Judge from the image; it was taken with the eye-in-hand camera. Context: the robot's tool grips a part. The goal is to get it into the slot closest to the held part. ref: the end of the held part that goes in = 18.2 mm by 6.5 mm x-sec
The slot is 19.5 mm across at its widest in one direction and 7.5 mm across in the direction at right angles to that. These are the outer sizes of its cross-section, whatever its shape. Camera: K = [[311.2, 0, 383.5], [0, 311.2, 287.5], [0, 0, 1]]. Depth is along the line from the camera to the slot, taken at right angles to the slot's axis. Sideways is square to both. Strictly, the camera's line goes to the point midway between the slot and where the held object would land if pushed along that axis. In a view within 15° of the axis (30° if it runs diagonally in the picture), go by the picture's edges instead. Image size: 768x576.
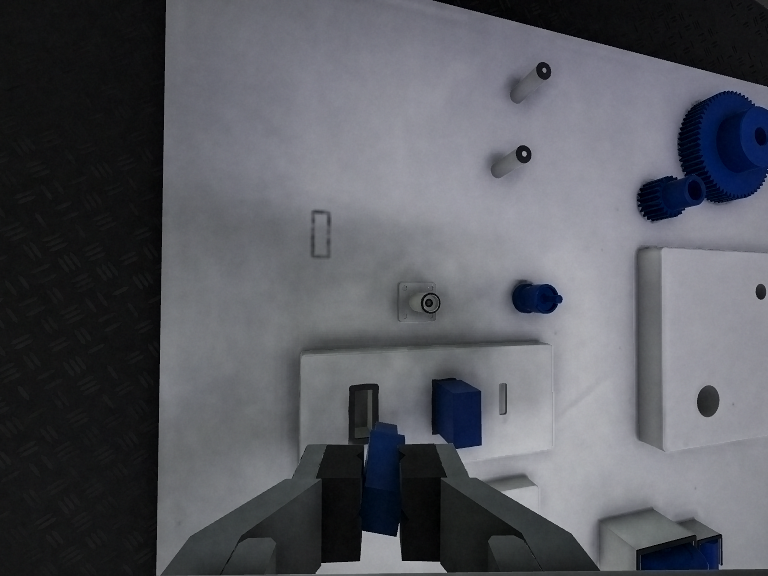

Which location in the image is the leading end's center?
[381, 453]
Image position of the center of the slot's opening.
[363, 414]
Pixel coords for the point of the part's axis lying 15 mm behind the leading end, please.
[380, 482]
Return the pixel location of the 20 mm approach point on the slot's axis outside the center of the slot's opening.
[374, 436]
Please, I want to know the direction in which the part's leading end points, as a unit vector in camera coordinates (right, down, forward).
[0.00, 0.03, 1.00]
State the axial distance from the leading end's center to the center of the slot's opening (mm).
31.2
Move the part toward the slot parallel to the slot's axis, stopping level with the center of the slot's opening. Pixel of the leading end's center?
[362, 414]
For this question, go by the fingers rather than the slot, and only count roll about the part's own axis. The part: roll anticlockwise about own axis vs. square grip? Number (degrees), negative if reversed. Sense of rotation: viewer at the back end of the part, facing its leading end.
-9.9
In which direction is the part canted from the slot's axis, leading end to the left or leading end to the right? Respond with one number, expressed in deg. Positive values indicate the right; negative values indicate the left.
+12.5
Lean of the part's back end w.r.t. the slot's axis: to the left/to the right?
Left
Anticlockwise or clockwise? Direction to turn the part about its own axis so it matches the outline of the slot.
Anticlockwise
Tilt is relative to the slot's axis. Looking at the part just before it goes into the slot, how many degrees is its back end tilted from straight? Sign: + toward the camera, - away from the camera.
+7.1°
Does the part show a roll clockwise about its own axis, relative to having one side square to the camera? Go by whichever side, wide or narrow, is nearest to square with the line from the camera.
Yes
